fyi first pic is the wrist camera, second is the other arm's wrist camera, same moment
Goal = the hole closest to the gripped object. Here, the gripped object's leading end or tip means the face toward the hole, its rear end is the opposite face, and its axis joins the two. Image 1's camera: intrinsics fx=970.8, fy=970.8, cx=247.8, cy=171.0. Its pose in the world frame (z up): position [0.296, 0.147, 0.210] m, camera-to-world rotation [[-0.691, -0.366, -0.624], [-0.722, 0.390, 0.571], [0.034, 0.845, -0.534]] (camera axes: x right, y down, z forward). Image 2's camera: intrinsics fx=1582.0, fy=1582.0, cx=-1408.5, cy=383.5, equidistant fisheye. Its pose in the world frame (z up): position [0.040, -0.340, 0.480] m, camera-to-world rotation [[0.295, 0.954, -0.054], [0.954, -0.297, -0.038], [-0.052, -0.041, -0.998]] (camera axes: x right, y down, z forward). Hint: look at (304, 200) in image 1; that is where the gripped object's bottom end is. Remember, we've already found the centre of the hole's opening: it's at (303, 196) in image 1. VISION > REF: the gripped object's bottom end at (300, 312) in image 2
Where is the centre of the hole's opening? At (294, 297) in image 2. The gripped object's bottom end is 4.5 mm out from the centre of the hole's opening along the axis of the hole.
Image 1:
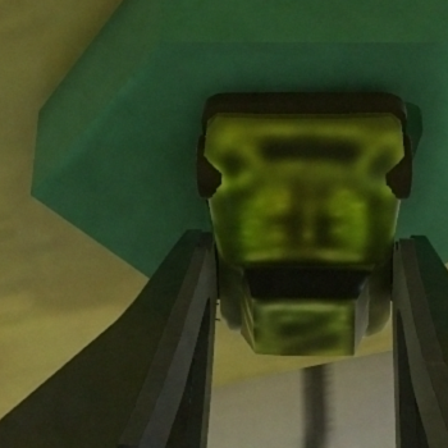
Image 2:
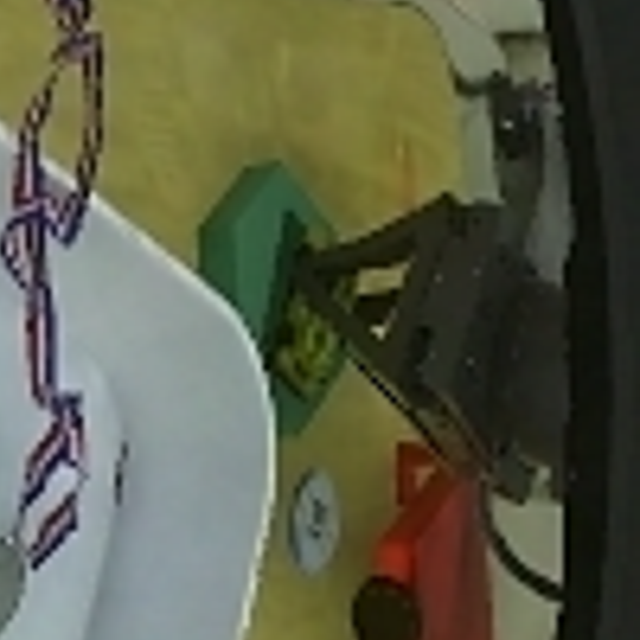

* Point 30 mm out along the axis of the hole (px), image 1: (315, 347)
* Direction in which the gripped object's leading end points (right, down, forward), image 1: [0.05, -0.77, 0.64]
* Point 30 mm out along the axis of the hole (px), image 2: (353, 291)
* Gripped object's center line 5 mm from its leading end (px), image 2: (310, 314)
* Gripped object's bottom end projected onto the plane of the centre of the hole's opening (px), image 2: (292, 313)
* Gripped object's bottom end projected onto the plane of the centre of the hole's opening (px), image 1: (303, 178)
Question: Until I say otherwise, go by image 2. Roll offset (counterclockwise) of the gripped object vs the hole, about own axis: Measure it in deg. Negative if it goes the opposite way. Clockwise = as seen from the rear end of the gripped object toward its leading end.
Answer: 5.5
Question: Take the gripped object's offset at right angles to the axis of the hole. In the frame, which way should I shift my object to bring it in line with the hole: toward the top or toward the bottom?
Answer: top
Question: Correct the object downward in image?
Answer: No
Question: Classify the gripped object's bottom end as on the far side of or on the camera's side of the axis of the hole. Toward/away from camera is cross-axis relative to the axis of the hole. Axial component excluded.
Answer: Camera's side
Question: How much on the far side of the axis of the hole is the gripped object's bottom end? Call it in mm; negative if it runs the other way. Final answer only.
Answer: -3
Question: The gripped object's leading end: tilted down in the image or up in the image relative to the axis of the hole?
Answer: Up
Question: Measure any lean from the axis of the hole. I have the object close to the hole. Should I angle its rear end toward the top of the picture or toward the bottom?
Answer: Top
